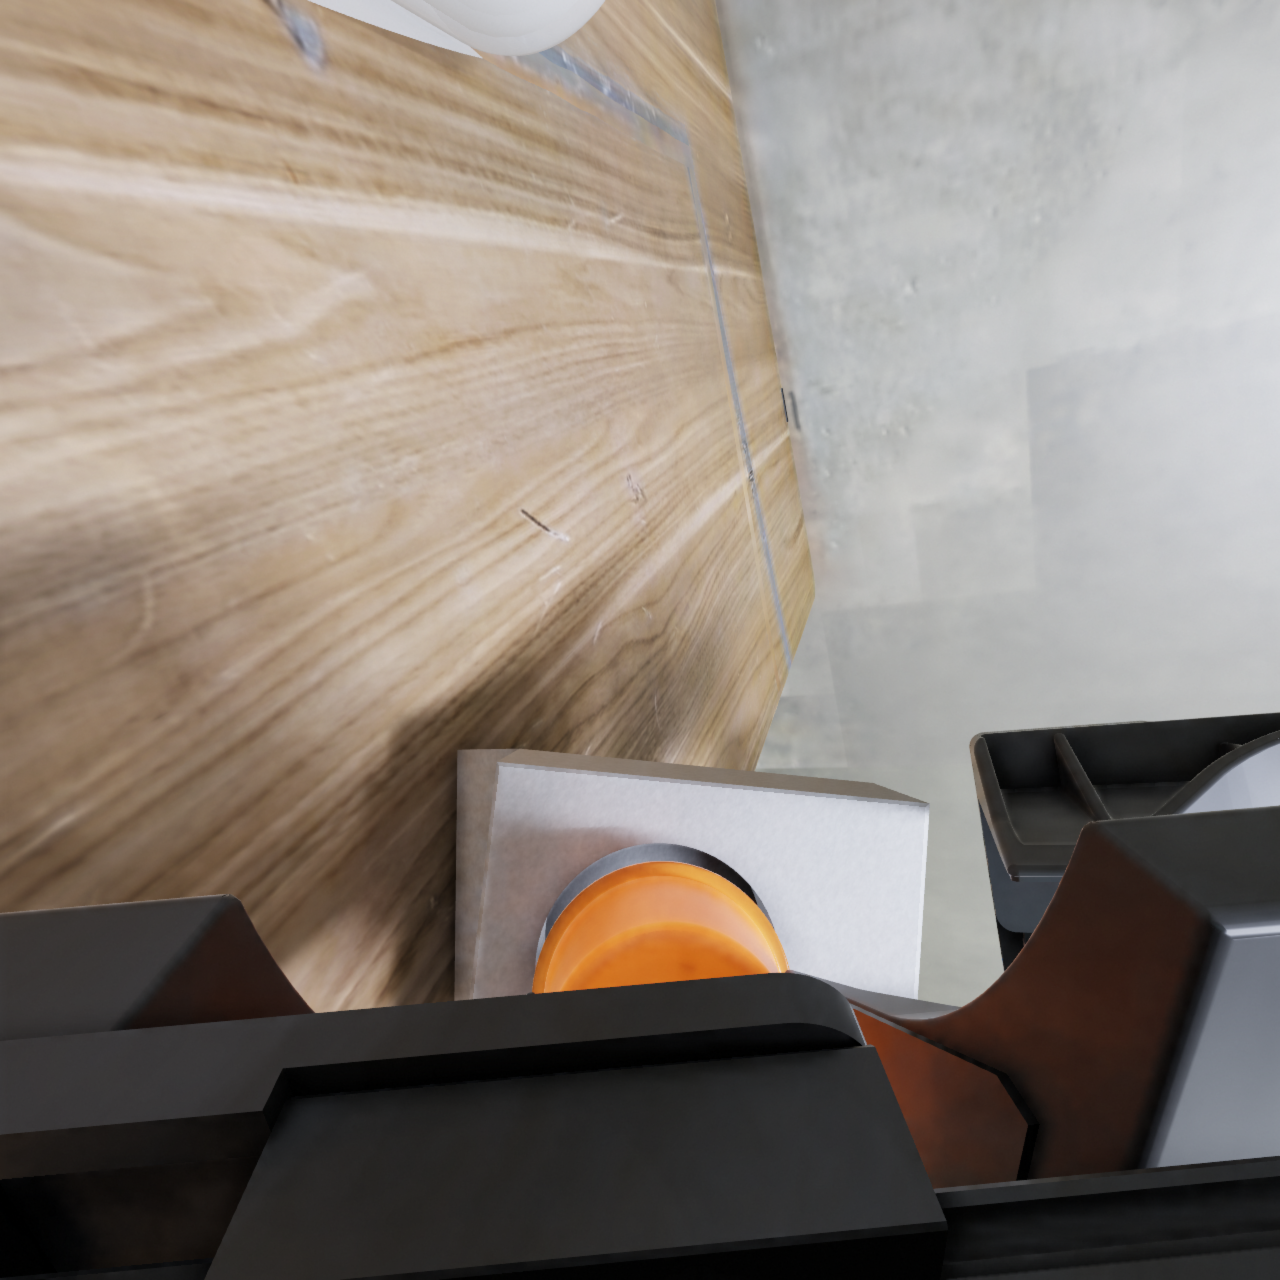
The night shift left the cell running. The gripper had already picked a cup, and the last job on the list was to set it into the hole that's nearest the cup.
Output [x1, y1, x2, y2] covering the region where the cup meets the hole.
[430, 740, 860, 1170]
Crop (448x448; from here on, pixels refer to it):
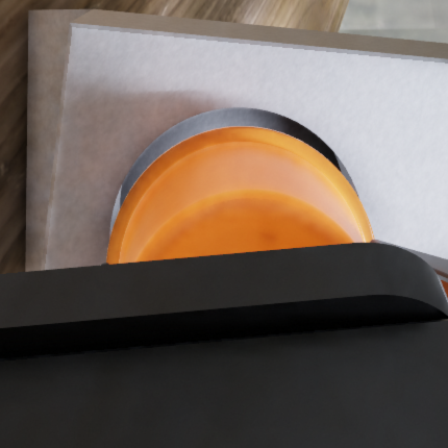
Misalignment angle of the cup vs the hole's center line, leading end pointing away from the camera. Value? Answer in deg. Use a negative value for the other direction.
7
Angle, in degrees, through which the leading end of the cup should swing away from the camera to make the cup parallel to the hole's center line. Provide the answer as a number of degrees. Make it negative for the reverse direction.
-7
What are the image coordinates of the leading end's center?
(242, 267)
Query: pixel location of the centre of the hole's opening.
(238, 238)
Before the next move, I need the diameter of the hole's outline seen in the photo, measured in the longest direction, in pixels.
266 px
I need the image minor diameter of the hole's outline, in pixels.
254 px
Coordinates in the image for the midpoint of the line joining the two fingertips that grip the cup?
(236, 271)
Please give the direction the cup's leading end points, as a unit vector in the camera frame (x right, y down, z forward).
[-0.01, 0.20, 0.98]
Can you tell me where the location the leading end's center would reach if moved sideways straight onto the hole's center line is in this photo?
(242, 268)
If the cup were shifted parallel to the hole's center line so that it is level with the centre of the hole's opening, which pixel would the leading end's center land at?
(238, 237)
